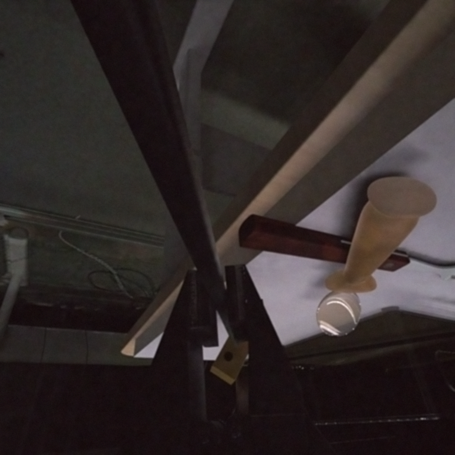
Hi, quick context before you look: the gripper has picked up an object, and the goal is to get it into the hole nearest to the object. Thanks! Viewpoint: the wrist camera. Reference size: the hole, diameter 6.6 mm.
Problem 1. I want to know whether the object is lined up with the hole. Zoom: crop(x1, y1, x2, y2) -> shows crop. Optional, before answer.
crop(180, 290, 280, 390)
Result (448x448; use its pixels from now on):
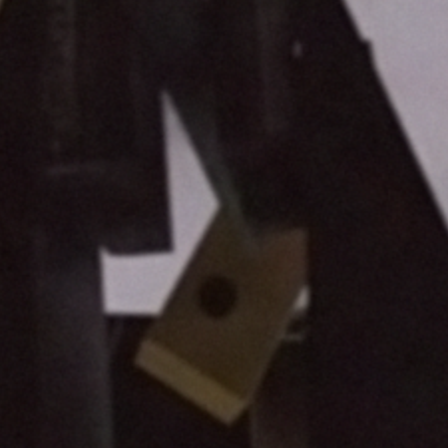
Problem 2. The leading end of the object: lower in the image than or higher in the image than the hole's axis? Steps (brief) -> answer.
Leading end at [252, 247], hole at [217, 296]
Gap along the axis ≈ 1.6 mm
Pushed straight in, it lands at [251, 249]
Its miss has a component of 47.7 px up in the image
Scale that way ≈ 6.6 px/mm
Offset = 47.7 / 6.6 = 7.2 mm
Answer: higher
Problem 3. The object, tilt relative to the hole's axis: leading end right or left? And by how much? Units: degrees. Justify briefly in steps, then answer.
Leading end at [252, 247]
50 mm back along its center line: [234, 196]
If it were straight, that would be at [303, 157]
The difference has a component of 68.2 px left
At about 7.65 px/mm, that's 68.2 / 7.65 = 8.9 mm
Its rear end leans asin(8.9 / 50) = 10° that way, so its leading end points right
Answer: 10° right
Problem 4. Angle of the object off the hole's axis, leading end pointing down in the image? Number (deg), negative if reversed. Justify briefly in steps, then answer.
Leading end at [252, 247]
50 mm back along its center line: [234, 196]
If it were straight, that would be at [303, 157]
The difference has a component of 38.6 px down in the image
At about 7.88 px/mm, that's 38.6 / 7.88 = 4.9 mm
Its rear end leans asin(4.9 / 50) = 6° that way, so its leading end points up in the image
Answer: -6
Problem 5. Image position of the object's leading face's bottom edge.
[252, 260]
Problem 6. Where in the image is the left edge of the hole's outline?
[196, 295]
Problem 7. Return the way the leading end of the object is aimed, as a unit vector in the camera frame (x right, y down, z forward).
[0.07, 0.48, 0.87]
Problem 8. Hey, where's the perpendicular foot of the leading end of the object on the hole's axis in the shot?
[218, 294]
